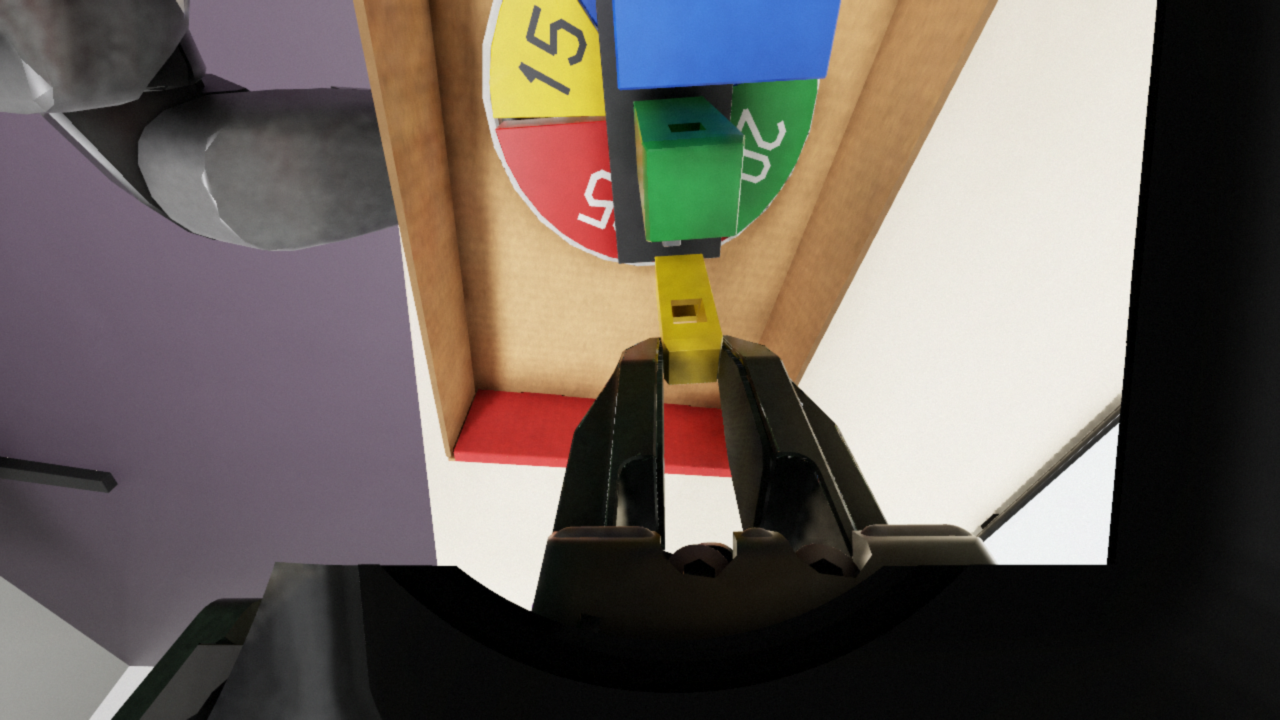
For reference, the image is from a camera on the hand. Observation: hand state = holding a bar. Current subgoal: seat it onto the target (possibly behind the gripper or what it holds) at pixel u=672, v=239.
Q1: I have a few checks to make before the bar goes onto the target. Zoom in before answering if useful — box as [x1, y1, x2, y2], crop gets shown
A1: [570, 200, 740, 370]
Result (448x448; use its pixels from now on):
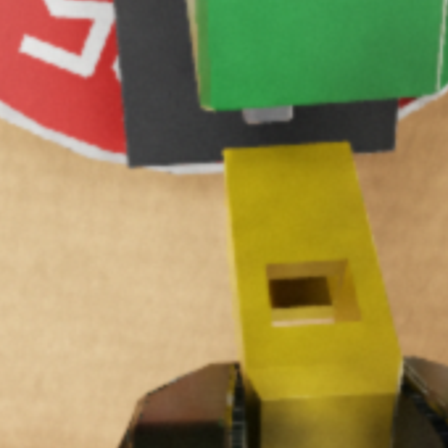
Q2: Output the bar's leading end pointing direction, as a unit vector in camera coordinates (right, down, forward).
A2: [-0.03, -0.72, 0.70]
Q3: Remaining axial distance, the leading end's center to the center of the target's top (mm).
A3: 25.4 mm
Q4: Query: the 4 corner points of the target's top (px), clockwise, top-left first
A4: (247, 84), (291, 82), (291, 123), (248, 126)
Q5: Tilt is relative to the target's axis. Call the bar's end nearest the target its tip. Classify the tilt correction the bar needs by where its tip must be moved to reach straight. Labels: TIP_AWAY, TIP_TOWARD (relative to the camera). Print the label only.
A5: TIP_AWAY
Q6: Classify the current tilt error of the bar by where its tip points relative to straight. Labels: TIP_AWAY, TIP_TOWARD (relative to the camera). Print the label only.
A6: TIP_TOWARD
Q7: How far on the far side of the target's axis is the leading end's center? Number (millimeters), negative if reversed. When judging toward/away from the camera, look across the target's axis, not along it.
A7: 0.1
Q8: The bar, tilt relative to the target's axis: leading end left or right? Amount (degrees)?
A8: 2° right
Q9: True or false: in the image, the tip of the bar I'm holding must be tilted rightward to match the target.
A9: False
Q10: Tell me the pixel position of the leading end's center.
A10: (285, 196)
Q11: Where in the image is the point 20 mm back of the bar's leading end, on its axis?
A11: (303, 309)
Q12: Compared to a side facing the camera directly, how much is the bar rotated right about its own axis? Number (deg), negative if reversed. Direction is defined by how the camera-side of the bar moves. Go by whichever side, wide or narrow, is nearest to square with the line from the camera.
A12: 8
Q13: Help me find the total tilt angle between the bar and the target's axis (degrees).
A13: 7
